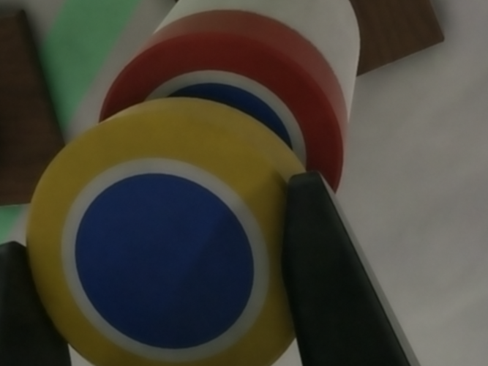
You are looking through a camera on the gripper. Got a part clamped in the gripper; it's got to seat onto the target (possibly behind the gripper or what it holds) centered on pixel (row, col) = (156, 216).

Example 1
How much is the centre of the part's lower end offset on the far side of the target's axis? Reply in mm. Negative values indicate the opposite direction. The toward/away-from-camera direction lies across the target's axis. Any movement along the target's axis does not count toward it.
+4.1
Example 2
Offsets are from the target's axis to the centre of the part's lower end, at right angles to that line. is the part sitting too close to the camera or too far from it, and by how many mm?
too far from the camera, 4.1 mm
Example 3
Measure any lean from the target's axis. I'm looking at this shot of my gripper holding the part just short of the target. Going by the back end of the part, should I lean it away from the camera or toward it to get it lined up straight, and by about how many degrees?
Away from the camera, 10.4°
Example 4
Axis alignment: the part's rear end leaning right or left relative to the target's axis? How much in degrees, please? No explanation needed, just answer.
Left, 6.9°
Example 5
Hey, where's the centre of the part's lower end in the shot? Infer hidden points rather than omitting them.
(187, 233)
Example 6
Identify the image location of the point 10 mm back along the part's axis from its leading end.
(168, 256)
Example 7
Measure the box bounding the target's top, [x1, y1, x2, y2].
[97, 35, 342, 261]
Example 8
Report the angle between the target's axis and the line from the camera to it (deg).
28.2°
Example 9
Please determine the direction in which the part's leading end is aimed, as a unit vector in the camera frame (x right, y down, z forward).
[0.28, -0.32, 0.91]
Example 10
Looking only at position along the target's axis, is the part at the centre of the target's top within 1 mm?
No
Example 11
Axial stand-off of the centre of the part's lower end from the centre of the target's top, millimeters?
17.7 mm
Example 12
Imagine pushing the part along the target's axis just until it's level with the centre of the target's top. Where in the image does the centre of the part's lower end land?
(210, 178)
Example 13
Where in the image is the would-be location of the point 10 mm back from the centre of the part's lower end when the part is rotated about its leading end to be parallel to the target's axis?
(171, 270)
